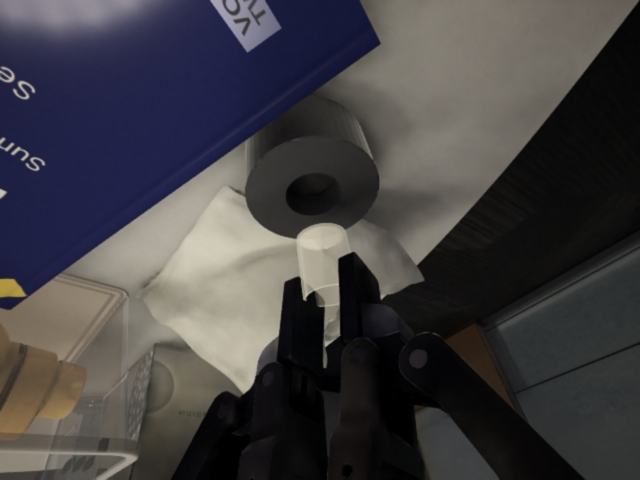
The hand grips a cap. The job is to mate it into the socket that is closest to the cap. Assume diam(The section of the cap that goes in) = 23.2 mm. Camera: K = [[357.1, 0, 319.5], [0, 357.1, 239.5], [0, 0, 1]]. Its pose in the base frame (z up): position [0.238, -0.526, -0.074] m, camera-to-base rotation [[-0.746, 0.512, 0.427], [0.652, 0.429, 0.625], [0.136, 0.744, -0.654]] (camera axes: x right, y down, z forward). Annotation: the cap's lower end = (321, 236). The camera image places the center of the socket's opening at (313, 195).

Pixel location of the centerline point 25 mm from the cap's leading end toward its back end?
(330, 287)
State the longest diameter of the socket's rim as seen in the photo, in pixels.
56 px
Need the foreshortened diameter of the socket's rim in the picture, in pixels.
42 px
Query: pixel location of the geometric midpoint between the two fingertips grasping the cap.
(332, 280)
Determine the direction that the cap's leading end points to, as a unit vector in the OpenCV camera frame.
[-0.15, -0.85, 0.50]
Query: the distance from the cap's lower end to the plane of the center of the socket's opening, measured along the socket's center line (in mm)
27.2 mm
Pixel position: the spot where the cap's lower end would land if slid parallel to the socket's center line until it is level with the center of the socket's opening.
(313, 195)
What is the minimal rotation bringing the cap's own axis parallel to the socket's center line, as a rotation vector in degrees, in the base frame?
[9, -6, 0]
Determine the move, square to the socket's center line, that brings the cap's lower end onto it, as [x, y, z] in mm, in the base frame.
[-0.2, -0.2, 0.0]
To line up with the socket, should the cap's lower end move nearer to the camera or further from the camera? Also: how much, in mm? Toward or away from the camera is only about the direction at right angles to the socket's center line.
nearer, 0.3 mm
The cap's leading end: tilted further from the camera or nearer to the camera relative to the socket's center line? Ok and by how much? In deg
nearer, 10.8°
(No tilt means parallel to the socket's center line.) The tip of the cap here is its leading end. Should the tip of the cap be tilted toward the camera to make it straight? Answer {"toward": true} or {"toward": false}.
{"toward": false}
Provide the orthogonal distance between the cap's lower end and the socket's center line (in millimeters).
0.3 mm
